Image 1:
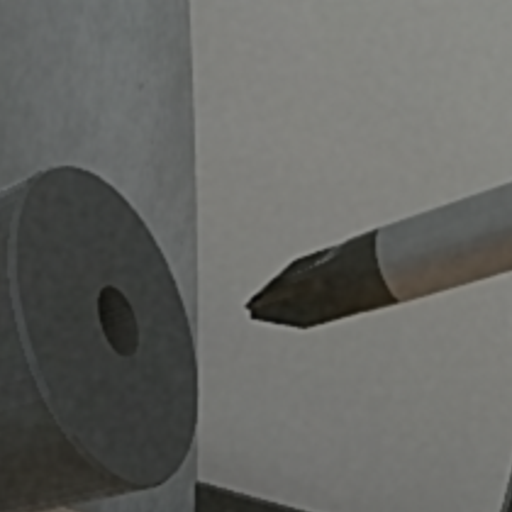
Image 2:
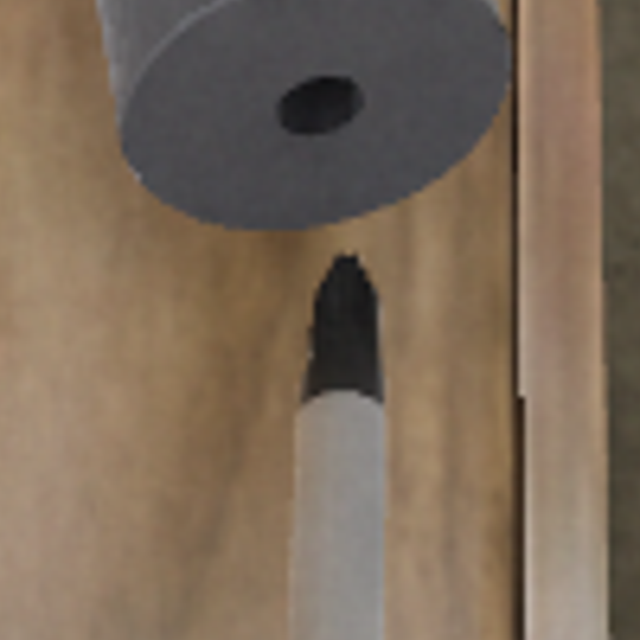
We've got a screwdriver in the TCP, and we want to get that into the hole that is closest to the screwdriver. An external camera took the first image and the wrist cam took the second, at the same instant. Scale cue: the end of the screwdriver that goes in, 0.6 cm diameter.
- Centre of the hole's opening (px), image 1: (118,321)
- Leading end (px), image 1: (251,309)
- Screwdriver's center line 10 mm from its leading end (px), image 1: (351,277)
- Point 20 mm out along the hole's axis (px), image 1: (327,251)
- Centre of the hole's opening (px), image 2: (320,106)
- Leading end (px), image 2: (346,258)
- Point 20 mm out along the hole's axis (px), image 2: (373,330)
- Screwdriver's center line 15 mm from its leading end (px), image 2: (341,433)
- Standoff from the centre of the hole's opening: 11.9 mm
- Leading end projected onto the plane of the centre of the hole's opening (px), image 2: (316,129)
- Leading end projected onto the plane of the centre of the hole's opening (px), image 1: (131,347)

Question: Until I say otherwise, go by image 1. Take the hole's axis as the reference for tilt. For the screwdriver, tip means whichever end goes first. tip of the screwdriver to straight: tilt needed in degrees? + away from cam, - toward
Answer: -13°

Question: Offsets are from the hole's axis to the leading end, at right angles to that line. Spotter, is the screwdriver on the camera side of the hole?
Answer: No

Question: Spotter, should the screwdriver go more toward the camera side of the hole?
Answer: Yes

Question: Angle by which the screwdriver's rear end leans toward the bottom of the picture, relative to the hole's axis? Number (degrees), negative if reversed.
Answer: 0

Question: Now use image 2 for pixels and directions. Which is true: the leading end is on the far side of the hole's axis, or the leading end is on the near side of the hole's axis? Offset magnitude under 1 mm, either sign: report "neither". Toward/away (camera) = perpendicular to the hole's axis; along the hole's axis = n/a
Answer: Far side
